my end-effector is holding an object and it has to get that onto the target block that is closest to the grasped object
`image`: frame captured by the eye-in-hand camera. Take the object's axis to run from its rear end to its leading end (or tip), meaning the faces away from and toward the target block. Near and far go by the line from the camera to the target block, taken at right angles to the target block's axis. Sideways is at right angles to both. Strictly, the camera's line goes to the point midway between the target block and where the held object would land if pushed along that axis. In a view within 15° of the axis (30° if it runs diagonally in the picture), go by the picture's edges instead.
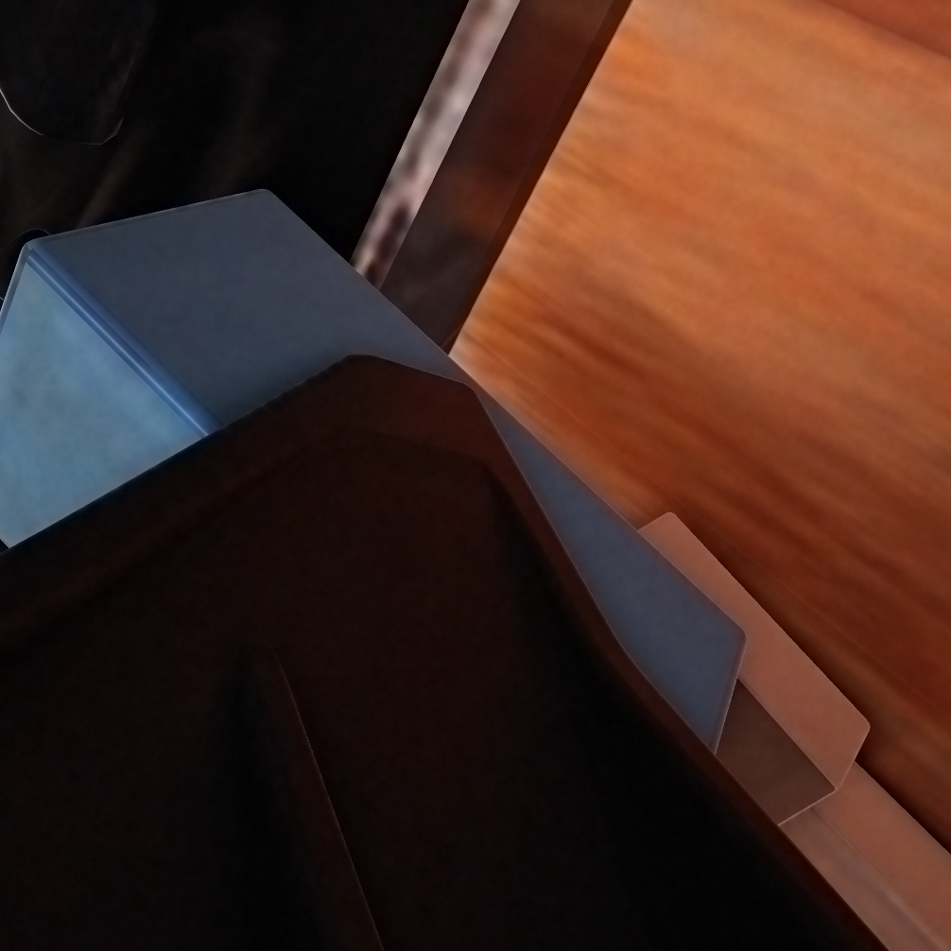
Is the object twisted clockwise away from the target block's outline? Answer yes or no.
Yes
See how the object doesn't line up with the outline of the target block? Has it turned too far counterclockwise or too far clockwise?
clockwise
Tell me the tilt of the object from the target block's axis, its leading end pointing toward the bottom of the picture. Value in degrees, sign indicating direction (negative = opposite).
-14
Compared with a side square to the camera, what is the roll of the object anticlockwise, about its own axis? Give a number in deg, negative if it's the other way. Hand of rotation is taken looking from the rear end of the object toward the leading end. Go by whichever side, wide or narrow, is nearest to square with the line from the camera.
6
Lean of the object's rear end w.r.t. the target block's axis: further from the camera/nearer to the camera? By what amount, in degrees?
0°
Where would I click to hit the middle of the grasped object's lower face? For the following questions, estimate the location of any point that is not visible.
(419,486)
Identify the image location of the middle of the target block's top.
(627,732)
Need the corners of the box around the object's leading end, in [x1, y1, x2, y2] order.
[166, 181, 756, 769]
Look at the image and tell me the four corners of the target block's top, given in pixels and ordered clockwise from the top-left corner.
(464,686), (617,537), (846,794), (637,916)
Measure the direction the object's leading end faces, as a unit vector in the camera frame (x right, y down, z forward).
[0.48, -0.32, 0.82]
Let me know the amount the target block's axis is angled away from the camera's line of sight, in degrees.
38
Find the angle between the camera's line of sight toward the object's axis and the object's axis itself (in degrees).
39
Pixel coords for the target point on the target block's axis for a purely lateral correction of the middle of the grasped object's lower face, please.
(563,796)
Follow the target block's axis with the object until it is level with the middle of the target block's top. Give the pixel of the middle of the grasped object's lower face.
(495,459)
